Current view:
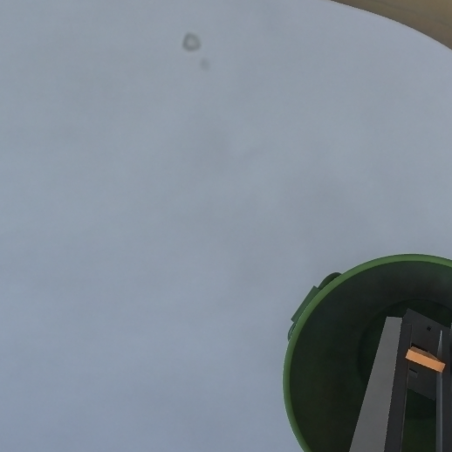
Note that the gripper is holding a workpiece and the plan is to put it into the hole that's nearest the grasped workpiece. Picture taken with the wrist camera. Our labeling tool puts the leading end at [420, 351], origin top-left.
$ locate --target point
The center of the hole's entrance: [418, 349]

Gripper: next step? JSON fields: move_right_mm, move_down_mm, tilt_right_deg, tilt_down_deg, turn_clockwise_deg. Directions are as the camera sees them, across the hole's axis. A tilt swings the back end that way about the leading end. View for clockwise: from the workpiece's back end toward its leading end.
{"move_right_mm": -0.8, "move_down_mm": -0.8, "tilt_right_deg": -1, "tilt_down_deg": 2, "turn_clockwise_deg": 4}
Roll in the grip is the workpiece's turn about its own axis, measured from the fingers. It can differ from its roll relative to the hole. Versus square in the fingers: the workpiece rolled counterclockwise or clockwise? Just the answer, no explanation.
clockwise
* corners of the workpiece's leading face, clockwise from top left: [412, 346], [429, 353], [428, 357], [411, 350]
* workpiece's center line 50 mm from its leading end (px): [423, 356]
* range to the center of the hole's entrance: 13.9 cm
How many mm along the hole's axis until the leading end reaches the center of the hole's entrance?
Hard to tell from nearly end-on: roughly 0 to 10 mm. A side view would help.
